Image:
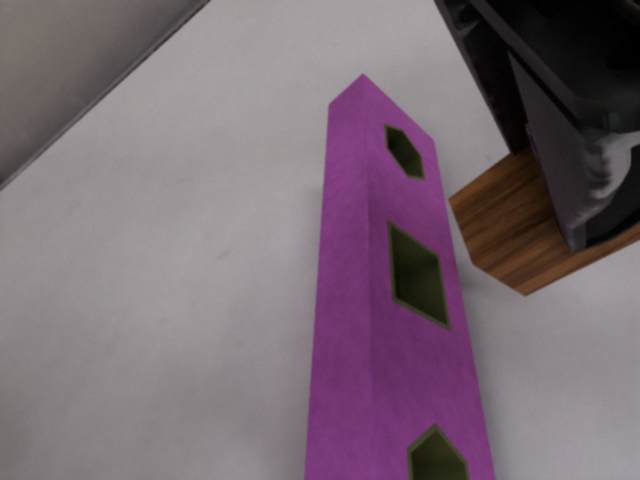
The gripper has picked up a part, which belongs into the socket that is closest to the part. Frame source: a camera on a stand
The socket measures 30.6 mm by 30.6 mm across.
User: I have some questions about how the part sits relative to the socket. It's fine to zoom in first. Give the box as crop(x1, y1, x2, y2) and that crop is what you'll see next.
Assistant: crop(370, 170, 600, 400)
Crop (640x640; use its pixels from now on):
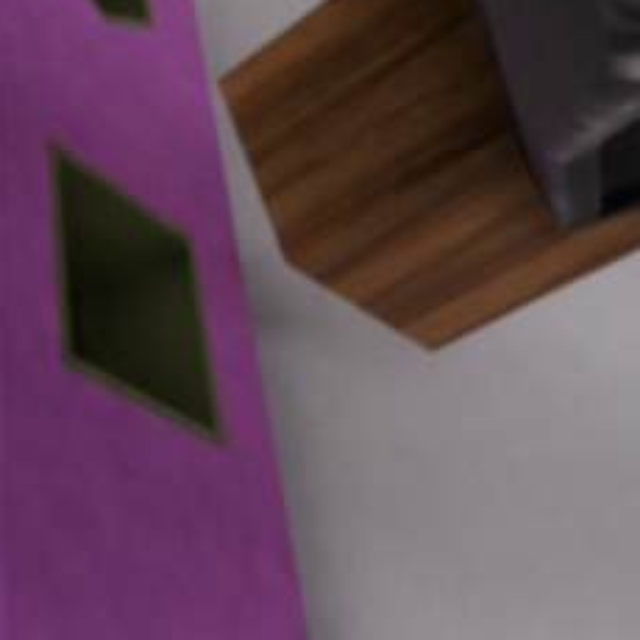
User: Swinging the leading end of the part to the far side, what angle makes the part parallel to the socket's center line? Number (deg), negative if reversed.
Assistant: 1
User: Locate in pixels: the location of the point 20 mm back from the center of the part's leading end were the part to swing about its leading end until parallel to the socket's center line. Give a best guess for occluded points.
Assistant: [491, 142]
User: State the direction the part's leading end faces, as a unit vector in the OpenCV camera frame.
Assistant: [-0.62, 0.54, 0.57]
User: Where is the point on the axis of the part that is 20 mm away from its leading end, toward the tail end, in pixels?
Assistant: [476, 118]
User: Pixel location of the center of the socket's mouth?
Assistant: [135, 292]
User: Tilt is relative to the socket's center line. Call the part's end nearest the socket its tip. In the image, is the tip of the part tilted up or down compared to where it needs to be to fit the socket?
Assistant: down
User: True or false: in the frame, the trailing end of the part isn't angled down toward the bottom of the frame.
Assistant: True
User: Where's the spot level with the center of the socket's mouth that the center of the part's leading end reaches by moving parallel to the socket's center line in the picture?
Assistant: [136, 291]
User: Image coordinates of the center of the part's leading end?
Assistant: [320, 214]
